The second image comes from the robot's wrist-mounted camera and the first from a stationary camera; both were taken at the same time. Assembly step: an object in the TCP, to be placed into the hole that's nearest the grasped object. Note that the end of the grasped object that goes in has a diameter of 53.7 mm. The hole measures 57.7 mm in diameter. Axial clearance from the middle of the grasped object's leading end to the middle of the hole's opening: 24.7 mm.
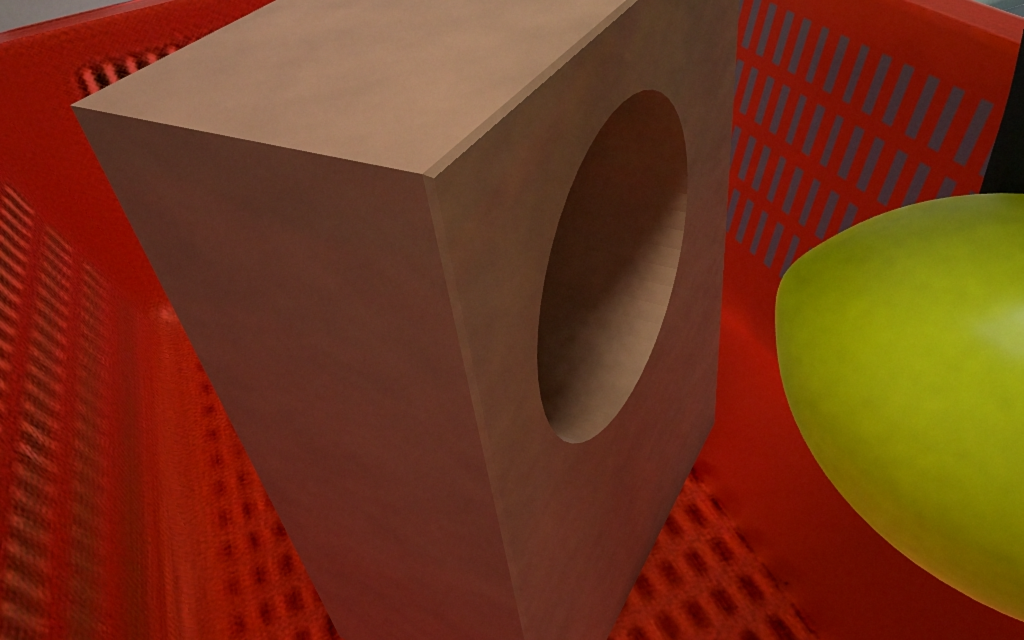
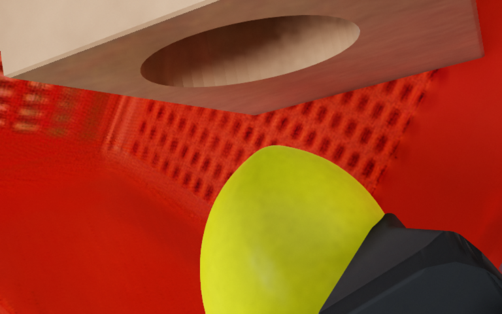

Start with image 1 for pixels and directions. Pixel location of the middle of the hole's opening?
(623, 272)

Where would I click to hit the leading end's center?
(783, 275)

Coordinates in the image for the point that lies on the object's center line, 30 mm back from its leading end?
(985, 378)

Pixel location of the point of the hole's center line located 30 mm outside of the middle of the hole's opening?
(813, 316)

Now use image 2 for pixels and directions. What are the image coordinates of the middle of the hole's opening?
(250, 57)

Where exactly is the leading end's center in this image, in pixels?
(267, 146)

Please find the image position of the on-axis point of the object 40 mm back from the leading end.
(305, 288)

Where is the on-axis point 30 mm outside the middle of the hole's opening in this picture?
(270, 169)

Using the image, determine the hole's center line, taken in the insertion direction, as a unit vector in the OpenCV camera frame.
[-0.18, -0.98, 0.08]

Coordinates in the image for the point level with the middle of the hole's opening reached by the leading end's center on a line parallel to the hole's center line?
(250, 52)

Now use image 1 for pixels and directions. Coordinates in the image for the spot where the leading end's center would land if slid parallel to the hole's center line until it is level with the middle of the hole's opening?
(628, 242)

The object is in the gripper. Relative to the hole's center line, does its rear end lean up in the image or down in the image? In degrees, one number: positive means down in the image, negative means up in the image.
15.0

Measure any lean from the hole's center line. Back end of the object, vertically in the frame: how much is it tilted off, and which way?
15.0°, down

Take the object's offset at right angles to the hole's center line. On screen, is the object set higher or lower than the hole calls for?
higher

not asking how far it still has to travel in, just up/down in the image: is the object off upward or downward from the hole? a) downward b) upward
b

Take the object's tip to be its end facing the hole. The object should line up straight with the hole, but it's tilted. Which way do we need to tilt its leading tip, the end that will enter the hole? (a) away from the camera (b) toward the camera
a

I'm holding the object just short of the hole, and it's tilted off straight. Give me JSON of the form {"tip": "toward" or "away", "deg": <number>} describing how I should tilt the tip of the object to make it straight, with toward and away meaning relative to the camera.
{"tip": "away", "deg": 9.1}

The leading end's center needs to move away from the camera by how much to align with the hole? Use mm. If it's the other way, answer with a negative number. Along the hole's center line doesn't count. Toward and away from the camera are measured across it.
1

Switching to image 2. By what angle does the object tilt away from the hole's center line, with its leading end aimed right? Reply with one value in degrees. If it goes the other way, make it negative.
-4.5

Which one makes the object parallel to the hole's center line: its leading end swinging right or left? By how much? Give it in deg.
right, 4.5 deg
